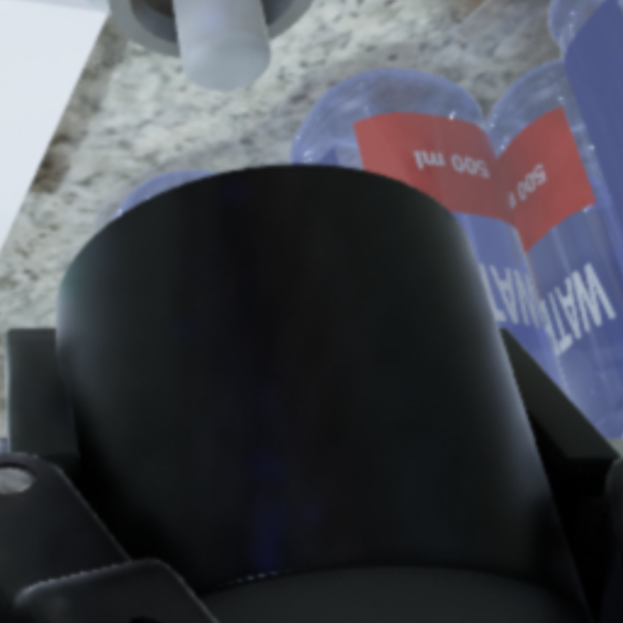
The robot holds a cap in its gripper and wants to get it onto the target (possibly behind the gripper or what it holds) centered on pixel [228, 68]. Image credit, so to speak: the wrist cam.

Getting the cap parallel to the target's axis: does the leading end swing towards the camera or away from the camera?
Towards
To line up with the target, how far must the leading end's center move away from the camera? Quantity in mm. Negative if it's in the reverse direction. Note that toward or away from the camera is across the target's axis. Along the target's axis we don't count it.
-4.9
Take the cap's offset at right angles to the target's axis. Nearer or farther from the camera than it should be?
farther
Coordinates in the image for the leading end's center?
x=262, y=303
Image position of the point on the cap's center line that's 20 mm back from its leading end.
x=288, y=445
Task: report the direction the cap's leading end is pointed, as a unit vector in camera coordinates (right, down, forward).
[-0.04, -0.75, 0.66]
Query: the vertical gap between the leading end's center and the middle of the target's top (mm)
33.2
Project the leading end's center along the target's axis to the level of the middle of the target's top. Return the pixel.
x=225, y=91
